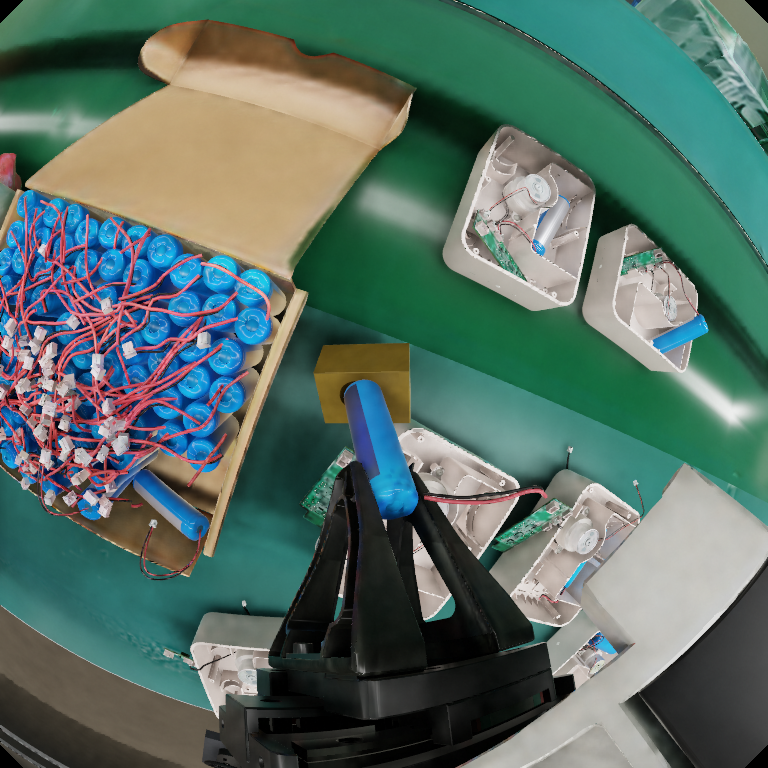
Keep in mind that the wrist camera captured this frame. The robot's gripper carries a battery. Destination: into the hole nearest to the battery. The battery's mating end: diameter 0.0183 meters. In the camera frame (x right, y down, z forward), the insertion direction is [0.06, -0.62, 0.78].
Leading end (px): (362, 394)
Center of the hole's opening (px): (358, 396)
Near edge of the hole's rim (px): (361, 381)
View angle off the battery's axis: 38°
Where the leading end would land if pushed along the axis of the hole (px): (363, 390)
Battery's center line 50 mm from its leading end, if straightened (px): (348, 479)
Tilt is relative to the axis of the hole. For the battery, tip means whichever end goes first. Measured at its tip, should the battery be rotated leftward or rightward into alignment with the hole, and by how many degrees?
Rightward, 15°
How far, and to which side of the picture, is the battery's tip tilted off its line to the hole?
15° to the left
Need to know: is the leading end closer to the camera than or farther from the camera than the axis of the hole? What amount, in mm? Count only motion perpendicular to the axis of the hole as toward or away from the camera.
Closer, 4.1 mm
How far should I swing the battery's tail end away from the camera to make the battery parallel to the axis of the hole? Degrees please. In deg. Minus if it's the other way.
6
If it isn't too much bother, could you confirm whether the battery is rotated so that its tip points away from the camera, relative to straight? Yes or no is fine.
Yes
